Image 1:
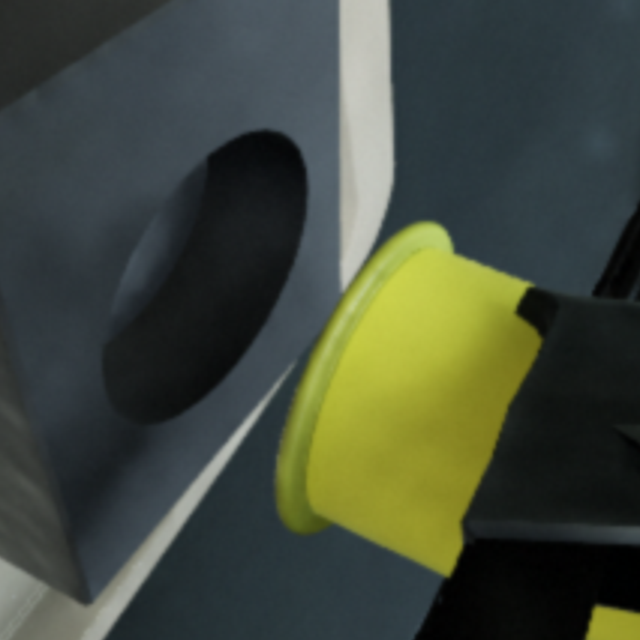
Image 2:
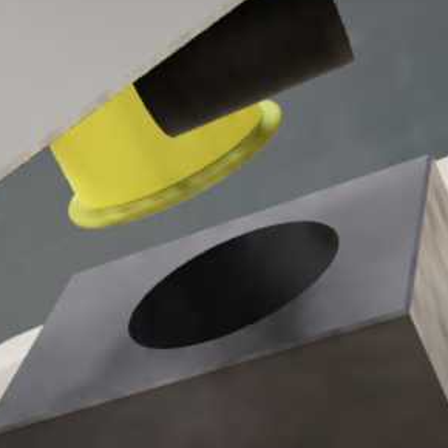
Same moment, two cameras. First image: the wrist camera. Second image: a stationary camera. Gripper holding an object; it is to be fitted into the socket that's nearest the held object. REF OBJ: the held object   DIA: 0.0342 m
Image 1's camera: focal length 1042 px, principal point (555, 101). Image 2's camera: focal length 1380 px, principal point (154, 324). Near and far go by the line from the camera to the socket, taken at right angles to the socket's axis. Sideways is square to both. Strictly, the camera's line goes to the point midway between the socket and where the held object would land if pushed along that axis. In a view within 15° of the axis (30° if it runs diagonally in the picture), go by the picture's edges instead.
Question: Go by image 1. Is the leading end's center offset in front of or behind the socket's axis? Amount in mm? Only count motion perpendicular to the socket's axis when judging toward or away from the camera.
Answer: in front, 0.4 mm

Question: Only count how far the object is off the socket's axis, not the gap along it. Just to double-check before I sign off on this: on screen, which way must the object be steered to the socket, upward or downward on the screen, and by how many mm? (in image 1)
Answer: Upward, 2.6 mm

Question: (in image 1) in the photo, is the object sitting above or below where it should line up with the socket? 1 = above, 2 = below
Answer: 2
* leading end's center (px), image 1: (367, 370)
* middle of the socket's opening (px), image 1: (217, 275)
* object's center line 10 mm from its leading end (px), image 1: (451, 406)
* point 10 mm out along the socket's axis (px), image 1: (292, 309)
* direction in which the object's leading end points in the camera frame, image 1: [-0.91, -0.31, 0.26]
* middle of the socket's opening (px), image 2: (231, 282)
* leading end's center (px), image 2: (176, 167)
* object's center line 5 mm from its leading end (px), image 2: (161, 137)
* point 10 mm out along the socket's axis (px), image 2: (204, 226)
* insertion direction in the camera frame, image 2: [0.43, 0.82, 0.38]
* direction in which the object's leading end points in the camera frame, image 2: [0.45, 0.82, 0.36]
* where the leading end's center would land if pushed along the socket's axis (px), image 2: (235, 287)
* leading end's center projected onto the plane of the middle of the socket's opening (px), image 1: (204, 296)

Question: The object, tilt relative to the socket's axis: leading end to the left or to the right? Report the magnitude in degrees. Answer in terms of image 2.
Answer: right, 1 degree
